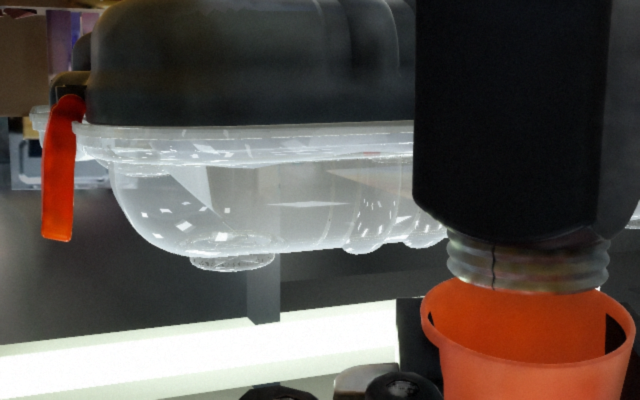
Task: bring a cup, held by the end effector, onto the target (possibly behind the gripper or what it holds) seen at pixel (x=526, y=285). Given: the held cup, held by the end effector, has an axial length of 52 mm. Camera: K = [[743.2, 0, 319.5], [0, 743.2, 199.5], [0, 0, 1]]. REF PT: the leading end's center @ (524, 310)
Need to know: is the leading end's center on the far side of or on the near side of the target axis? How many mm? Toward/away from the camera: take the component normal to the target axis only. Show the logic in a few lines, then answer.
Leading end at (524, 310), target at (526, 285)
Gap along the axis ≈ 4.0 mm
Pushed straight on, it lands at (525, 290)
Its miss has a component of 4.3 px to the near side
Scale that way ≈ 1.38 px/mm
Offset = 4.3 / 1.38 = 3.1 mm
So: Near side, 3.1 mm
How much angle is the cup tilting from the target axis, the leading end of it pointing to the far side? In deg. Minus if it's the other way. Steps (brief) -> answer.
Leading end at (524, 310)
10 mm back along its center line: (521, 355)
If it were straight, that would be at (522, 358)
The difference has a component of 2.6 px to the far side
At about 1.81 px/mm, that's 2.6 / 1.81 = 1.4 mm
Its back end leans asin(1.4 / 10) = 8° that way, so its leading end points to the near side
So: -8
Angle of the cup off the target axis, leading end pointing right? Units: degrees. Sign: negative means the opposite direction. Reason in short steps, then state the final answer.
Leading end at (524, 310)
10 mm back along its center line: (521, 355)
If it were straight, that would be at (522, 358)
The difference has a component of 0.6 px left
At about 5.25 px/mm, that's 0.6 / 5.25 = 0.1 mm
Its back end leans asin(0.1 / 10) = 1° that way, so its leading end points right
So: 1
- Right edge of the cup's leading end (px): (637, 320)
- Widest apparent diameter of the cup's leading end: 217 px
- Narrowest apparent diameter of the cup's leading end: 92 px
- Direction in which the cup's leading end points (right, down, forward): [-0.03, -0.95, -0.30]
